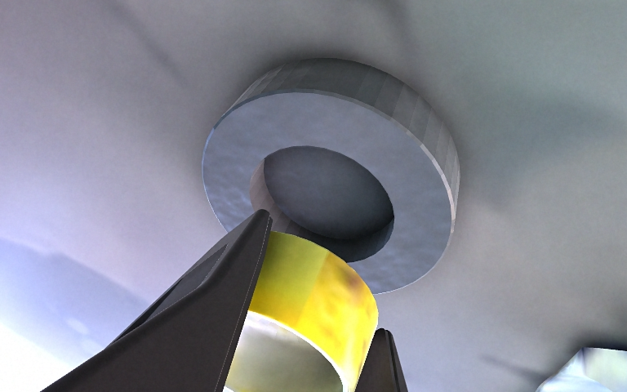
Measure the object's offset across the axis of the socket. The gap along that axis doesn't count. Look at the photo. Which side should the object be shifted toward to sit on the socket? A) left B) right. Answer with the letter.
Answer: A
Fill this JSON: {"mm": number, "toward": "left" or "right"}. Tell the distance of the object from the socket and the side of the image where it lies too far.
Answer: {"mm": 2.4, "toward": "right"}
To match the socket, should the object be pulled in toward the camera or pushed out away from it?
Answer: Pushed out
